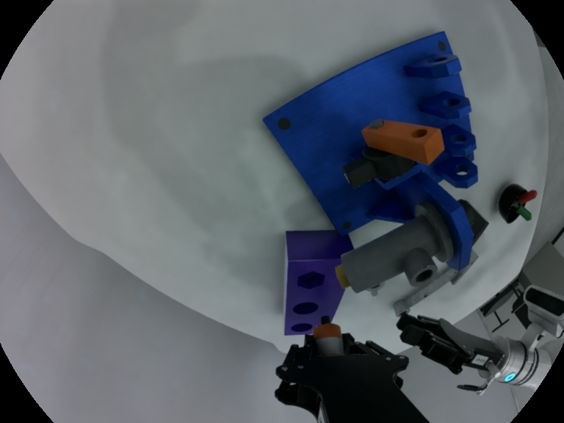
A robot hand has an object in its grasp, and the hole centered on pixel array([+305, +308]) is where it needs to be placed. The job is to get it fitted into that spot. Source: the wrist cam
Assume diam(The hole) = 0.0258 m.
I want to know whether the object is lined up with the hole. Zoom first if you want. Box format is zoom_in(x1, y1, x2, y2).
zoom_in(270, 260, 380, 370)
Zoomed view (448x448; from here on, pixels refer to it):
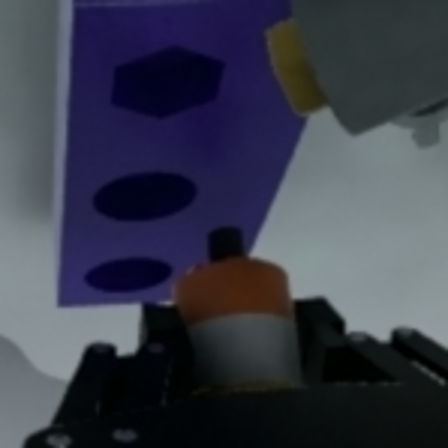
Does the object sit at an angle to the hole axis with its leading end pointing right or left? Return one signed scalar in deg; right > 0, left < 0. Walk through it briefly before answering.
Leading end at (224, 233)
30 mm back along its center line: (235, 345)
If it were straight, that would be at (244, 345)
The difference has a component of 8.3 px left
At about 4.54 px/mm, that's 8.3 / 4.54 = 1.8 mm
Its tail end leans asin(1.8 / 30) = 3° that way, so its leading end points right
Answer: 3
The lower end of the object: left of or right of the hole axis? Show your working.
Leading end at (224, 233), hole at (145, 198)
Gap along the axis ≈ 11.8 mm
Pushed straight in, it lands at (217, 192)
Its miss has a component of 72.7 px right
Scale that way ≈ 4.09 px/mm
Offset = 72.7 / 4.09 = 17.8 mm
Answer: Right
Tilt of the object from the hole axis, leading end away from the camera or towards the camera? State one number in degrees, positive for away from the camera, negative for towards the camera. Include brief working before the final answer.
If it were straight, the object would be seen about 64° from end-on
It's seen about 62° from end-on
Its tail end leans 64 - 62 = 2° towards the camera, so its leading end points away from the camera
Answer: 2
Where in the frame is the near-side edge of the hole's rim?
(139, 172)
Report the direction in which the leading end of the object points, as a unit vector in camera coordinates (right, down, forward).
[0.03, -0.54, 0.84]
